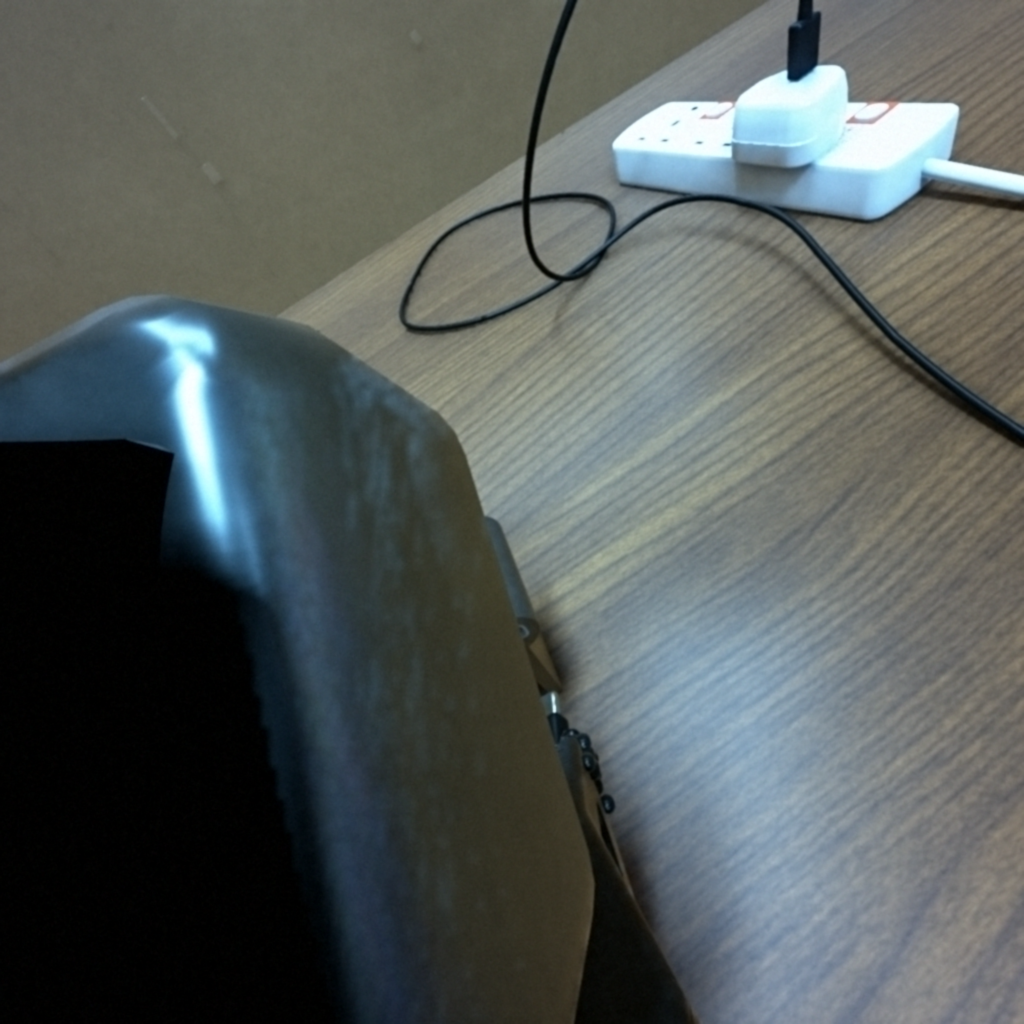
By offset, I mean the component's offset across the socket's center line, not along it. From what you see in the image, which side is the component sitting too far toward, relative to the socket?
The right
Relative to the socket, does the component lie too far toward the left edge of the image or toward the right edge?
It lies too far toward the right edge.
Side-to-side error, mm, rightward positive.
5.1 mm
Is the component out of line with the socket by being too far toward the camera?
No
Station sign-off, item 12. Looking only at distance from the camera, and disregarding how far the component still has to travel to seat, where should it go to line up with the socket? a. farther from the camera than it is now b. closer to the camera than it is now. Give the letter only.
b
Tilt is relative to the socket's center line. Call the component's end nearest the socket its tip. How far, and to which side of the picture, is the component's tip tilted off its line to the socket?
13.5° to the right
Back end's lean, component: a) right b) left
b
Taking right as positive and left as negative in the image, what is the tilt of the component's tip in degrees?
13.5°
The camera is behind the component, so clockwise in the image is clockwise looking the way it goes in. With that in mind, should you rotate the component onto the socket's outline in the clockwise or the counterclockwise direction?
Rotate it in the clockwise direction.
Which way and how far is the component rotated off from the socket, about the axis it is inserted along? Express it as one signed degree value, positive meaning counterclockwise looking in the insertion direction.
+18.5°
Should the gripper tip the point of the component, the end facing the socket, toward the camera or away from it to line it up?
Toward the camera
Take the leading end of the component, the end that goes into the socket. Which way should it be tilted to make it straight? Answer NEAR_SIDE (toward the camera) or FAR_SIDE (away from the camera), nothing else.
NEAR_SIDE
